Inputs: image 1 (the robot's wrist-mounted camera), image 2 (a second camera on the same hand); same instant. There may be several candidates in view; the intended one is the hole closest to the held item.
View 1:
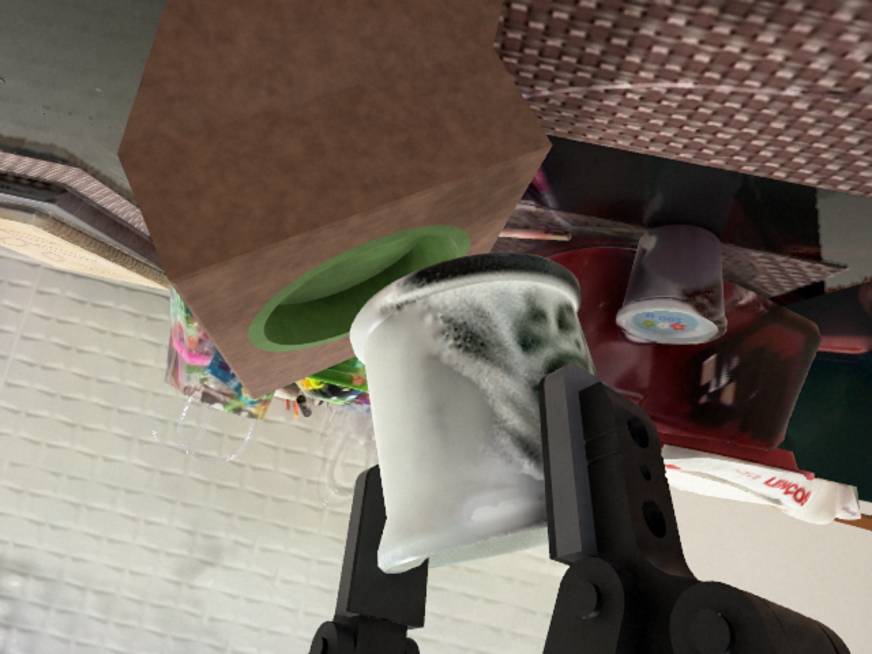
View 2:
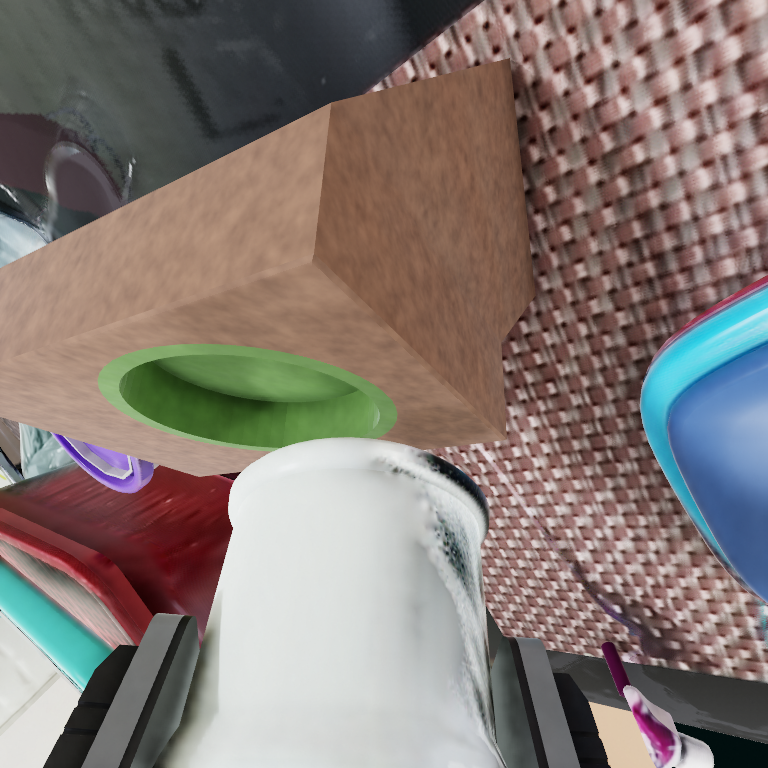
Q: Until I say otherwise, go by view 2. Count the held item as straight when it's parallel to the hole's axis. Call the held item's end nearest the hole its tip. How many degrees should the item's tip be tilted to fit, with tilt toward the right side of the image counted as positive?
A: -4°
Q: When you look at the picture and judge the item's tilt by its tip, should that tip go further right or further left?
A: The tip should go further left.
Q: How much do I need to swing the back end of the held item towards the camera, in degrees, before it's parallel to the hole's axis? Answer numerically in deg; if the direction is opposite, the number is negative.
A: -19
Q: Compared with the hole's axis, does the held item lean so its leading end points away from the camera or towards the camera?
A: Away
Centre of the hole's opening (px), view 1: (364, 294)
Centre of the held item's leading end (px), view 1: (464, 315)
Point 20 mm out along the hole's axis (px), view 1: (391, 349)
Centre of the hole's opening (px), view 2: (255, 411)
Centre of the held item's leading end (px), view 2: (359, 510)
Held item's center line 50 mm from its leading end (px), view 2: (338, 745)
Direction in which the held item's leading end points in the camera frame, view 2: [0.05, -0.73, 0.68]
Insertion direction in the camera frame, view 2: [0.04, -0.91, 0.41]
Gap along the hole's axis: 24.5 mm
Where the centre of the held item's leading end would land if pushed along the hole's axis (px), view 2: (365, 420)
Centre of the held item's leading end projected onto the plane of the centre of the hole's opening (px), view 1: (425, 242)
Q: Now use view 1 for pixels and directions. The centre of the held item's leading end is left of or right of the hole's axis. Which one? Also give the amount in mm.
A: Right, 23.7 mm
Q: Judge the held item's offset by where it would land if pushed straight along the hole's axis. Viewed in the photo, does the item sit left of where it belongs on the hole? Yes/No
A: No
